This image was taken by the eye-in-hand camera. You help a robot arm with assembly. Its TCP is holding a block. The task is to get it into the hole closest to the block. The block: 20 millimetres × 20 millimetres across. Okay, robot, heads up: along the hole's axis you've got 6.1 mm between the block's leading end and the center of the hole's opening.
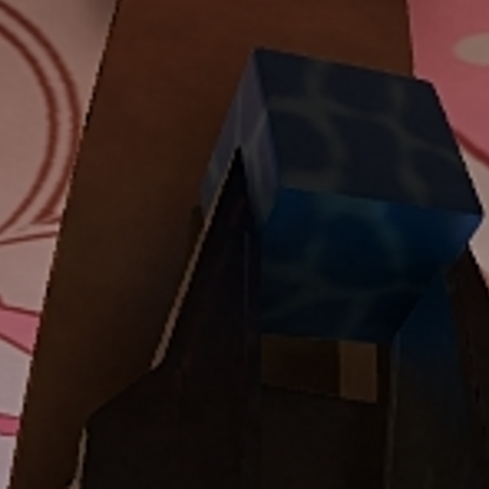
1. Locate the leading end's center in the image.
(296, 266)
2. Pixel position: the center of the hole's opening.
(281, 300)
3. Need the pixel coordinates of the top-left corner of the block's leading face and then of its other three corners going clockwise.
(197, 187), (363, 210), (401, 349), (214, 334)
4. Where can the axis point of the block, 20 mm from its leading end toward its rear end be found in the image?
(367, 125)
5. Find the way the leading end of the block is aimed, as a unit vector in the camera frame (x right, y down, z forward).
[-0.36, 0.65, 0.67]
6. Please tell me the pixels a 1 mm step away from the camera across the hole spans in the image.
7.0
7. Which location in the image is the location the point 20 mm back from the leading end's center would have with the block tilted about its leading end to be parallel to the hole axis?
(363, 137)
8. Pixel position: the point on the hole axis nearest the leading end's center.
(297, 268)
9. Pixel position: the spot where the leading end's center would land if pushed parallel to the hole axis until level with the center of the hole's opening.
(279, 298)
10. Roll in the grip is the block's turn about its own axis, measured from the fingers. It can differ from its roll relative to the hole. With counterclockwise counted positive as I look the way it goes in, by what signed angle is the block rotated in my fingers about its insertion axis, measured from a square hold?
7.9°
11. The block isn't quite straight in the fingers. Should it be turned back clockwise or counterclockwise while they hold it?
It should be turned back clockwise, 7.9 degrees.
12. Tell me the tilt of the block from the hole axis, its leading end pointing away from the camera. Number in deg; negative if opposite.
-5.4
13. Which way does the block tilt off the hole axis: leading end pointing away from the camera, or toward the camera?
Toward
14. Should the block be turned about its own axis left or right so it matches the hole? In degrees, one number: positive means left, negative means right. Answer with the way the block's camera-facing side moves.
8.6
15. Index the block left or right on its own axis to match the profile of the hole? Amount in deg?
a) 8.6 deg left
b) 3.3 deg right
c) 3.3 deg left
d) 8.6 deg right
a
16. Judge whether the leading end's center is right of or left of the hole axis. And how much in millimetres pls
Left, 0.2 mm
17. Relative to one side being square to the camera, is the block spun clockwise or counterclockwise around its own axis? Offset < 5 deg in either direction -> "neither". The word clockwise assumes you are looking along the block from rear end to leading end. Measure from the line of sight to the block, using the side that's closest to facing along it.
Counterclockwise
